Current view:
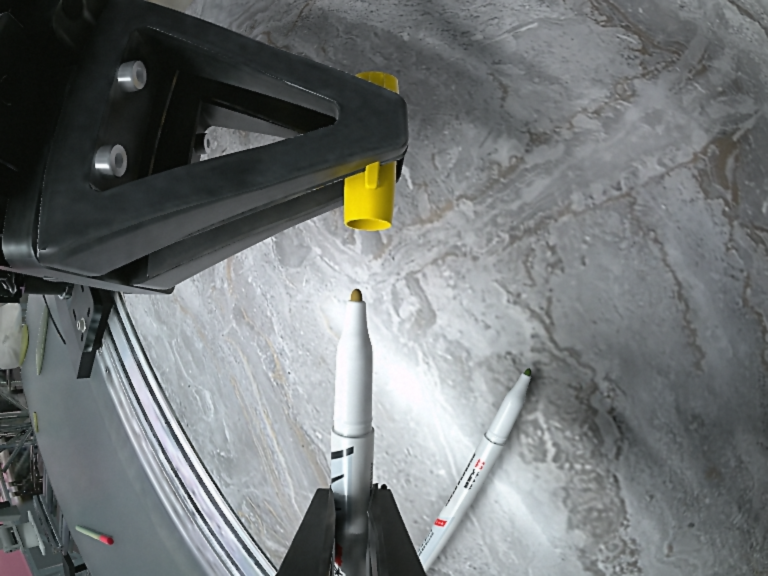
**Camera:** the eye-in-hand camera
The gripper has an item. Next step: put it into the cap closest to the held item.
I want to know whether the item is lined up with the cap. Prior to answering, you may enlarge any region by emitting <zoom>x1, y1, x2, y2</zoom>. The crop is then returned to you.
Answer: <zoom>260, 100, 570, 410</zoom>
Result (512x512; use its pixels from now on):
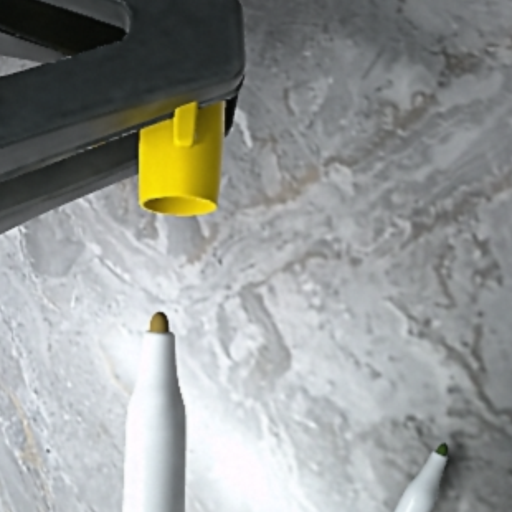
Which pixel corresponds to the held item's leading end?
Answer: [160, 311]
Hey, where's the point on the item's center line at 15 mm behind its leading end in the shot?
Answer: [156, 423]
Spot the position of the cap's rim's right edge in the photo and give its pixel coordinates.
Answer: [213, 208]
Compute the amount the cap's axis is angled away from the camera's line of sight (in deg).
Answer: 75.2
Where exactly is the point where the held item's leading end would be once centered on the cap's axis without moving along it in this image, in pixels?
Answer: [174, 314]
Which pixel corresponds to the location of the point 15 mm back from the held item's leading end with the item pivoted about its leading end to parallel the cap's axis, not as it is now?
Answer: [155, 426]
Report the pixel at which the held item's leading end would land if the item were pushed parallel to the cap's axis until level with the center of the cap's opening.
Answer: [165, 199]
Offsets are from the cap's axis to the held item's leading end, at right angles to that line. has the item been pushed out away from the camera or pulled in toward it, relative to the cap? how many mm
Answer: pulled in toward the camera, 3 mm
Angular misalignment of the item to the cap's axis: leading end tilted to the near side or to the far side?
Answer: near side
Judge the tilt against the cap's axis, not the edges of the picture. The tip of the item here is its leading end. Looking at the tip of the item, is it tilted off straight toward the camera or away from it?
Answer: Toward
